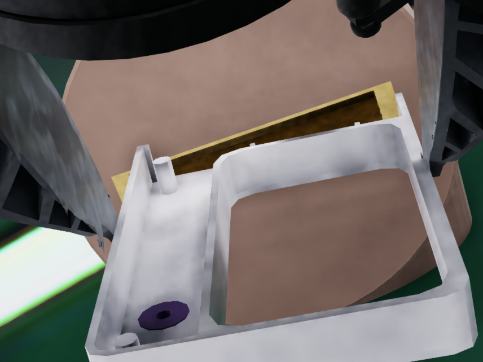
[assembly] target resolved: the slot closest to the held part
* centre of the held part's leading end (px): x=271, y=140
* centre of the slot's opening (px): x=256, y=154
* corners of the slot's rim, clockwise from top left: x=128, y=174, x=373, y=90, x=388, y=133, x=146, y=214
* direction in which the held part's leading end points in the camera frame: [0.05, -0.42, 0.91]
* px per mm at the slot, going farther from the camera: 3.7
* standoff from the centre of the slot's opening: 13 mm
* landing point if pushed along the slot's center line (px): x=270, y=122
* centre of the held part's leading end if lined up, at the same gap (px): x=257, y=174
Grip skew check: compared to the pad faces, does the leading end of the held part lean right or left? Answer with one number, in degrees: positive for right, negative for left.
0
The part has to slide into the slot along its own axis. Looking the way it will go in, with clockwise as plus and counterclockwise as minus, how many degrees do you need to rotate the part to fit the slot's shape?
-8°
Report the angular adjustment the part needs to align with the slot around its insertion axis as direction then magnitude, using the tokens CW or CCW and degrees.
CCW 8
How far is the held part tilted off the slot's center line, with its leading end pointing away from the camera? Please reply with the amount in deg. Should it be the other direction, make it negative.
-1
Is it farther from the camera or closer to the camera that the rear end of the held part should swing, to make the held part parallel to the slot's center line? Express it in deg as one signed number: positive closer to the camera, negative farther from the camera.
1
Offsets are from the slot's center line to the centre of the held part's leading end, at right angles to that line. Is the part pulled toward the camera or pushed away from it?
pulled
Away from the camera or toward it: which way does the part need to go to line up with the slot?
away
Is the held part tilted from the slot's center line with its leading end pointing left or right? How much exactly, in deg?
1° right
